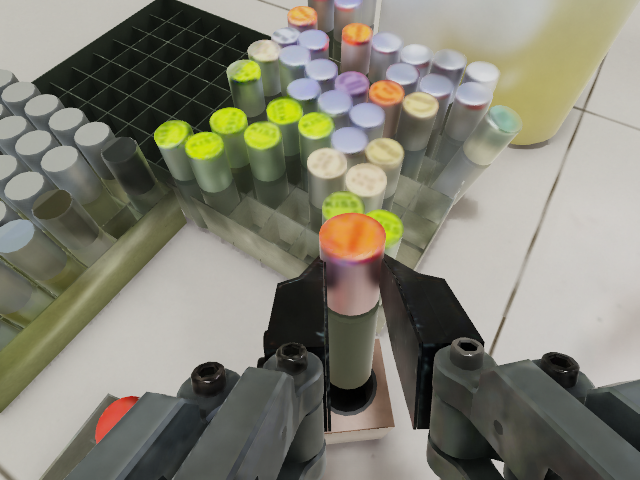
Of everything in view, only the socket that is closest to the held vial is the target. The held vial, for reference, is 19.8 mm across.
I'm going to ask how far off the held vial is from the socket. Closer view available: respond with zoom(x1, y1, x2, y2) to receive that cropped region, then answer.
zoom(220, 220, 470, 470)
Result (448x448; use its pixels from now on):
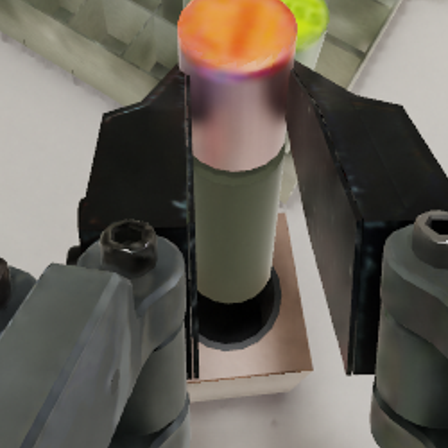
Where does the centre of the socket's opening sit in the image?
[226, 292]
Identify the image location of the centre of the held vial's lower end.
[228, 267]
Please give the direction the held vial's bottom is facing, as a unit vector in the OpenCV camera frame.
[0.03, 0.73, 0.69]
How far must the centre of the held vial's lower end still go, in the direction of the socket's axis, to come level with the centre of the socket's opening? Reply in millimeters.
Can't tell exactly from nearly end-on: probably 1 to 21 mm. A side view would help.
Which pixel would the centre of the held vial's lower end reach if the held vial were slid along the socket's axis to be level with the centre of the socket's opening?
[226, 275]
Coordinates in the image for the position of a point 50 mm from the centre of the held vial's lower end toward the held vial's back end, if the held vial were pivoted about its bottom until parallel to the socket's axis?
[243, 196]
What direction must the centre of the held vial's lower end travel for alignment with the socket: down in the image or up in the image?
Down
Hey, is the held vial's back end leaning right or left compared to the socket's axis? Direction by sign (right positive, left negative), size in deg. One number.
-1
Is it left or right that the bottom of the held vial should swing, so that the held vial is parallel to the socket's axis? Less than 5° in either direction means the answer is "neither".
neither
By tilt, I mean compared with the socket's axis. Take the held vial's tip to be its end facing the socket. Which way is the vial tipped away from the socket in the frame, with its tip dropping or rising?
dropping
